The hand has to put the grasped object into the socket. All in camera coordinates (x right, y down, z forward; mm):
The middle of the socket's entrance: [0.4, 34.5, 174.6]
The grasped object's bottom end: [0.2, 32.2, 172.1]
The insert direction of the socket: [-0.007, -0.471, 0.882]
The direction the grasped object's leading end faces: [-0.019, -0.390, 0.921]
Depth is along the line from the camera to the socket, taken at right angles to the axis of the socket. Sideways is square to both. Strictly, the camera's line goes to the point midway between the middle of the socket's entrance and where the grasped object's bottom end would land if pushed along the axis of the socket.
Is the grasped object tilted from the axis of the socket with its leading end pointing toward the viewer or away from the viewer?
Away
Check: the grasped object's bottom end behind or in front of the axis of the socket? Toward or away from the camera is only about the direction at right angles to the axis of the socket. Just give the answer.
In front
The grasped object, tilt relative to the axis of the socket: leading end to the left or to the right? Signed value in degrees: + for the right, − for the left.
-0.8
